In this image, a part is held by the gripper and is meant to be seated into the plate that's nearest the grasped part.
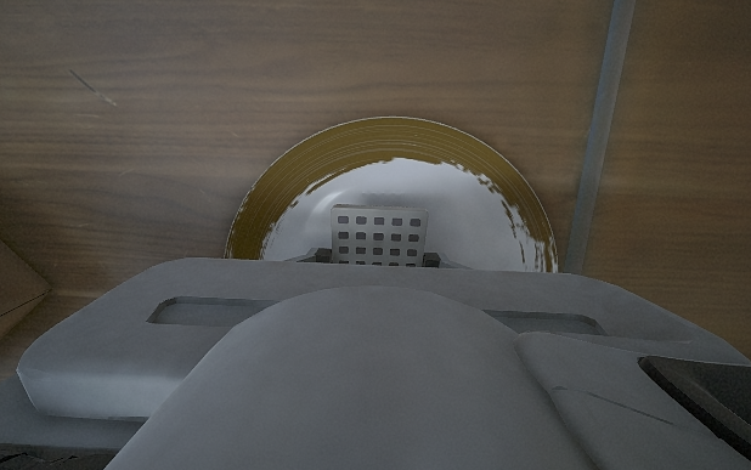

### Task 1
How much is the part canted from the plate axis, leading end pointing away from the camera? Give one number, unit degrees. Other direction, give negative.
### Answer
-13.2

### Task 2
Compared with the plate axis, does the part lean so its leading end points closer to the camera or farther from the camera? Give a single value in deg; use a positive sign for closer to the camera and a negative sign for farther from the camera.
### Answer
13.2

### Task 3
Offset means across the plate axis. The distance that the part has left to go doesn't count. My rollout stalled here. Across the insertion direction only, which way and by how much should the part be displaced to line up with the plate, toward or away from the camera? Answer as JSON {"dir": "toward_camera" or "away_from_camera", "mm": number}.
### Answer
{"dir": "away_from_camera", "mm": 34.2}

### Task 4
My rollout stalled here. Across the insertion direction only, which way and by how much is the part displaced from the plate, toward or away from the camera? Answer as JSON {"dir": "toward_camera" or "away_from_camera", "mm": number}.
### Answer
{"dir": "toward_camera", "mm": 34.2}
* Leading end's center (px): (377, 262)
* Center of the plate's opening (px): (388, 295)
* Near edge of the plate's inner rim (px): (374, 121)
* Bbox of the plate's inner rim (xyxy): [227, 120, 554, 430]
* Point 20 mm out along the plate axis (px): (390, 306)
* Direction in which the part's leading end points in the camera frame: [0.03, -0.43, 0.90]
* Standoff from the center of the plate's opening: 23.1 mm
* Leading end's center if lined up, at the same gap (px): (390, 308)
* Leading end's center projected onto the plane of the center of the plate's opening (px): (376, 253)
